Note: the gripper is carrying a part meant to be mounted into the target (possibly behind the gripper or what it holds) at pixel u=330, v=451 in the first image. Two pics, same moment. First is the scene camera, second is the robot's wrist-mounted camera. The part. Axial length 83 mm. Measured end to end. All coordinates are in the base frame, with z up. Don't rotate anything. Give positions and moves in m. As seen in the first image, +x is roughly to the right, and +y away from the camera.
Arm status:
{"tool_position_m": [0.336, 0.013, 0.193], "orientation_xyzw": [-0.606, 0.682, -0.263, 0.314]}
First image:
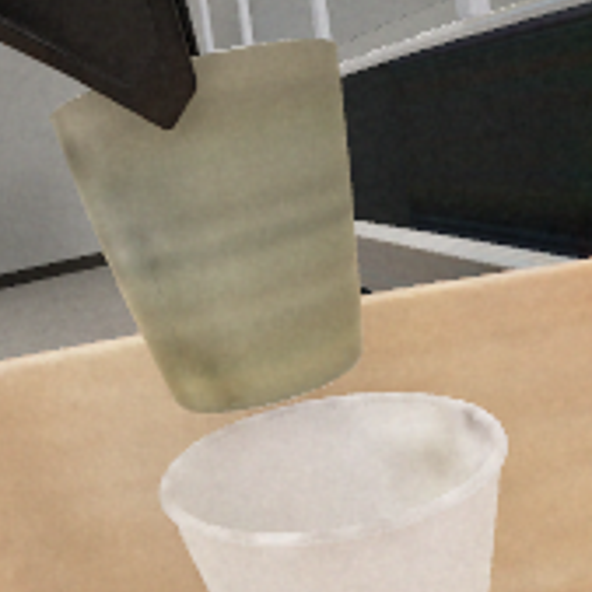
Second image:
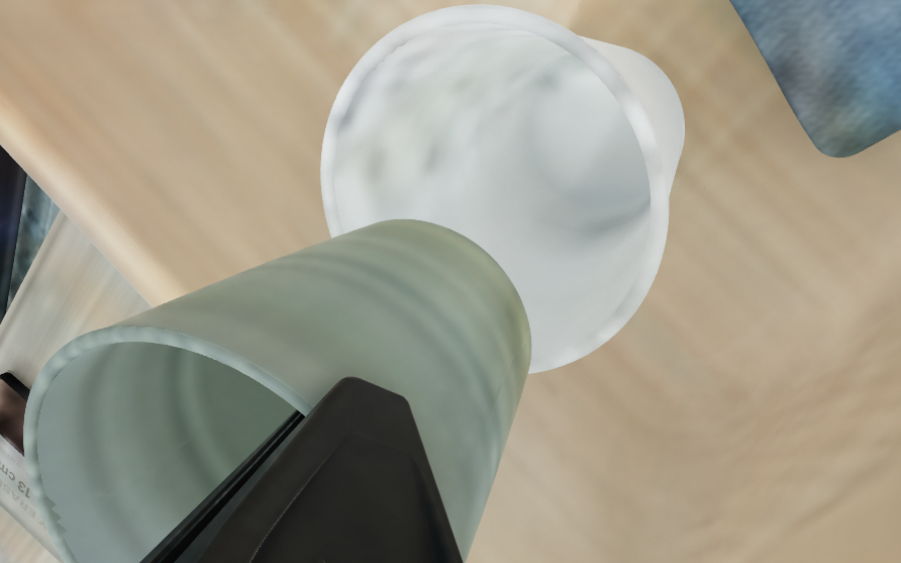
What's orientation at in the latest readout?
[-0.606, 0.682, -0.263, 0.314]
